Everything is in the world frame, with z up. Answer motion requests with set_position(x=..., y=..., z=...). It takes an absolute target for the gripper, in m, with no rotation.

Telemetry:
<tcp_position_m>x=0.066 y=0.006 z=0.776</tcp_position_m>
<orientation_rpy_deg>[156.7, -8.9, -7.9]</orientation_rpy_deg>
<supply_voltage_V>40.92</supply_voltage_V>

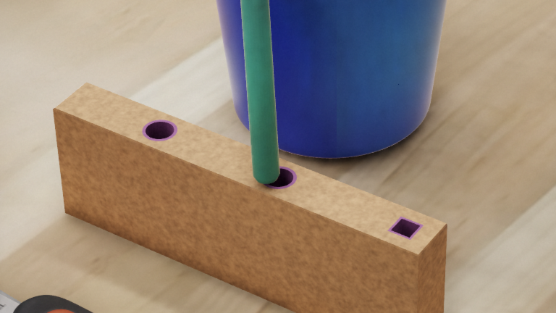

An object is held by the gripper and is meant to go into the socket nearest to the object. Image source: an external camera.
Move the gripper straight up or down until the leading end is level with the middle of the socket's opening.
set_position(x=0.066, y=0.006, z=0.775)
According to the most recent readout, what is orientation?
[156.7, -8.9, -7.9]
